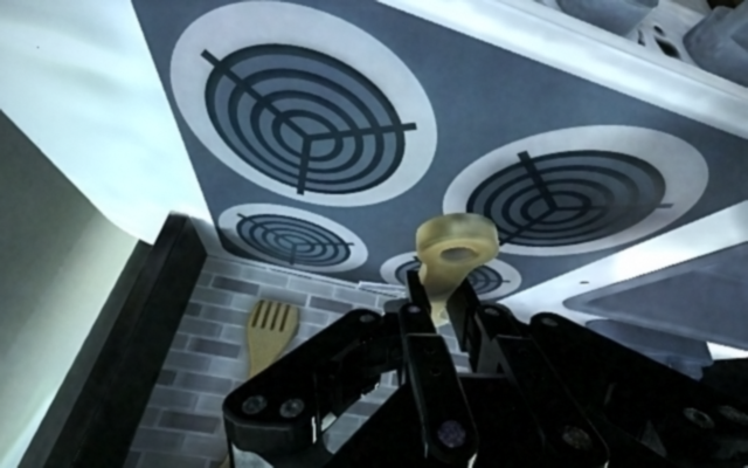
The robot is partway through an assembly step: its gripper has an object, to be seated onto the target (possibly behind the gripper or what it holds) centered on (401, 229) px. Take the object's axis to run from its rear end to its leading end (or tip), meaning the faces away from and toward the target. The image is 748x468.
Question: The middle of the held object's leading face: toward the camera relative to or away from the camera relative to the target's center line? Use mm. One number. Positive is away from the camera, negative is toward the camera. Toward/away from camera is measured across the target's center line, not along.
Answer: -14.9

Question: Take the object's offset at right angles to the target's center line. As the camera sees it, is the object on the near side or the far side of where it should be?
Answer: the near side

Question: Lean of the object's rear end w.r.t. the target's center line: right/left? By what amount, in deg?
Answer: Right, 7 deg

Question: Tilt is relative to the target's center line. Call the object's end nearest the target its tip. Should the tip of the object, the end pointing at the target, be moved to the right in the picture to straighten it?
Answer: Yes
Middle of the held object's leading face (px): (432, 288)
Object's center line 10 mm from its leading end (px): (433, 306)
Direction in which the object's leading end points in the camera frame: [0.02, -0.88, 0.47]
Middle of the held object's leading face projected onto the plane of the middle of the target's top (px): (436, 220)
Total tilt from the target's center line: 7 deg
